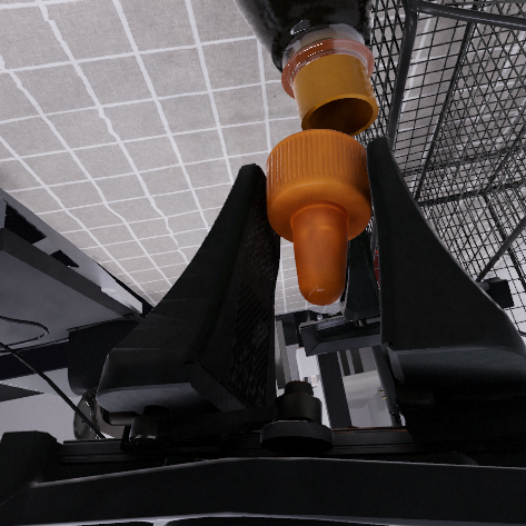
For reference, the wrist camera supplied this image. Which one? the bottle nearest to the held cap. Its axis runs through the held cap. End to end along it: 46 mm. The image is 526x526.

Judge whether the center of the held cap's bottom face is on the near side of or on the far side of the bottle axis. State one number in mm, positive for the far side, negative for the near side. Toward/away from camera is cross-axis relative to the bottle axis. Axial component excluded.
+1
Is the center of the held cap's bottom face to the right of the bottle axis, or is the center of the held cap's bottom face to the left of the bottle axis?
left
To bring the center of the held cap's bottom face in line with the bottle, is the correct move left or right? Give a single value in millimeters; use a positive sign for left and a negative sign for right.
-10
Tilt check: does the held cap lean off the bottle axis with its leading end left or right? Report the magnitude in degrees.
right, 7 deg
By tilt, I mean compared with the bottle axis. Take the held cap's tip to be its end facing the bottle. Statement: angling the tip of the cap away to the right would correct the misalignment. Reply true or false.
false
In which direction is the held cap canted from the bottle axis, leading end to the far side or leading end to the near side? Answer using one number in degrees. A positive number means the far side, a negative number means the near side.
+17
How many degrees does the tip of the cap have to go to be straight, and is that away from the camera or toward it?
17°, toward the camera
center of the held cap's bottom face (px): [317, 167]
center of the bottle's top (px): [340, 119]
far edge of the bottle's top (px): [344, 139]
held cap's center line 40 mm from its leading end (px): [322, 279]
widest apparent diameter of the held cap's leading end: 104 px
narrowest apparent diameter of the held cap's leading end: 73 px
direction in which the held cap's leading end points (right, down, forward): [0.00, -0.73, 0.69]
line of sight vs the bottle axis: 57 deg
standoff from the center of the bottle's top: 15 mm
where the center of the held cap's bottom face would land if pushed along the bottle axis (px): [308, 128]
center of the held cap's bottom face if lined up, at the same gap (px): [350, 158]
